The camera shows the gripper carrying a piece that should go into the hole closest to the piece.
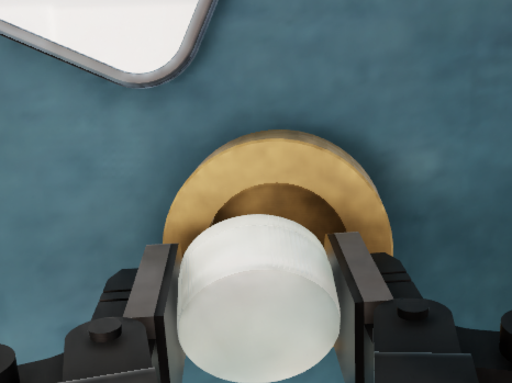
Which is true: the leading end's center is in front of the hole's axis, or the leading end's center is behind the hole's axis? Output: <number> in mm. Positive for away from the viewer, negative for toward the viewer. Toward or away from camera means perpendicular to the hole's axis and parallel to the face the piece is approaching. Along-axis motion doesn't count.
0.8
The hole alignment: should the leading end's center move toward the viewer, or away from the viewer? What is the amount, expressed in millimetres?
Toward, 0.8 mm
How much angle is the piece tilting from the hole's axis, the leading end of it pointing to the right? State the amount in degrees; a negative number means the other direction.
-11
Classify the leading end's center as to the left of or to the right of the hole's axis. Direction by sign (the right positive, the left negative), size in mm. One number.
-3.9
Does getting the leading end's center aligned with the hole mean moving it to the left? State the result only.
No
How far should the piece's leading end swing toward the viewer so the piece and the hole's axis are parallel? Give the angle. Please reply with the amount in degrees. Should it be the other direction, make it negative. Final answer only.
-22
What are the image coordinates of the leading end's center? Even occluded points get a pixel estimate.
[254, 272]
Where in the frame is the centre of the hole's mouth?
[277, 254]
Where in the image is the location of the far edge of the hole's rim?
[263, 321]
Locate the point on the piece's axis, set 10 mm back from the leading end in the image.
[257, 306]
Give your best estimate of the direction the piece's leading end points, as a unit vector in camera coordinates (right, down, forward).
[-0.09, -0.61, 0.79]
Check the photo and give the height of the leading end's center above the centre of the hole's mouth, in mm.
13.1 mm
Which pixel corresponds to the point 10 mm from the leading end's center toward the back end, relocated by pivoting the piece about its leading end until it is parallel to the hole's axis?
[250, 289]
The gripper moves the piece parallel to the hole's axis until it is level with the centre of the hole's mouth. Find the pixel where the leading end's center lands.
[259, 254]
